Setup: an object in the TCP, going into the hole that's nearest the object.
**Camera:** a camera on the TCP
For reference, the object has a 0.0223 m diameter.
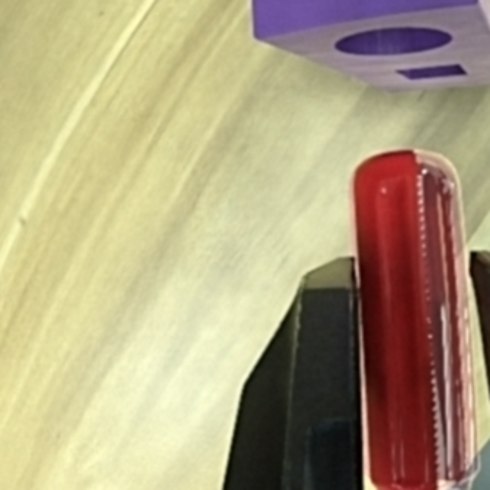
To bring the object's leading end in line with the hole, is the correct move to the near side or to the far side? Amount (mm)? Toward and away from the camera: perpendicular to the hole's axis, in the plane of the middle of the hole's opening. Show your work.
Leading end at (401, 160), hole at (393, 42)
Gap along the axis ≈ 24.7 mm
Pushed straight in, it lands at (392, 40)
Its miss has a component of 1.9 px to the near side
Scale that way ≈ 1.14 px/mm
Offset = 1.9 / 1.14 = 1.7 mm
=> 1.7 mm to the far side
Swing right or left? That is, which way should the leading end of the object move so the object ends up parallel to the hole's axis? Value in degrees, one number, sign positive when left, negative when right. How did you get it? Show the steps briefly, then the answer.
Leading end at (401, 160)
50 mm back along its center line: (418, 413)
If it were straight, that would be at (414, 394)
The difference has a component of 3.5 px right
At about 4.88 px/mm, that's 3.5 / 4.88 = 0.7 mm
Its tail end leans asin(0.7 / 50) = 1° that way, so its leading end points left
=> -1
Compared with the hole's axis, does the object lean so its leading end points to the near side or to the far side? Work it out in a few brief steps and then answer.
If it were straight, the object would be seen about 89° from end-on
It's seen about 71° from end-on
Its tail end leans 89 - 71 = 18° to the near side, so its leading end points to the far side
=> Far side
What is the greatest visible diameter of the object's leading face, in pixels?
92
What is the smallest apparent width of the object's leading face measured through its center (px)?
29
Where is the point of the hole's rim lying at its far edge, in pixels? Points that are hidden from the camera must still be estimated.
(394, 55)
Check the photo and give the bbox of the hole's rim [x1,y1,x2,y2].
[334, 26, 452, 55]
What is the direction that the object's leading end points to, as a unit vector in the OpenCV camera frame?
[-0.06, -0.99, 0.12]
